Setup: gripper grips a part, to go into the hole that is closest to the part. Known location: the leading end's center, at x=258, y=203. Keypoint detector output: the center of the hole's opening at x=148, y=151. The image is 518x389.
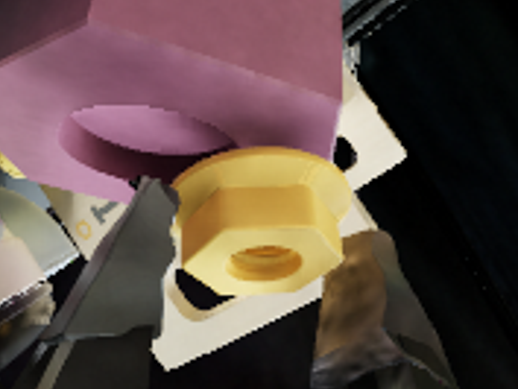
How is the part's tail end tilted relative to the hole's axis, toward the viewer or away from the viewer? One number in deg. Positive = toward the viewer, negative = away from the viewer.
15
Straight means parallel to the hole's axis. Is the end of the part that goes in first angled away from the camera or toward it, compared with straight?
away
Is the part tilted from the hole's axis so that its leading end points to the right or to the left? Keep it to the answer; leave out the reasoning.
Left
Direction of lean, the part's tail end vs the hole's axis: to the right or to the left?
Right
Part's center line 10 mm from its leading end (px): x=262, y=250
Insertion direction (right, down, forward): [0.05, -0.88, 0.47]
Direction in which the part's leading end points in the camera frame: [-0.08, -0.74, 0.67]
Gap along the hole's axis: 8.7 mm
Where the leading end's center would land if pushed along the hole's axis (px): x=260, y=161
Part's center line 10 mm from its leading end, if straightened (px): x=255, y=255
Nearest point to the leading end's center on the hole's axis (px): x=142, y=193
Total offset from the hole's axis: 21.8 mm
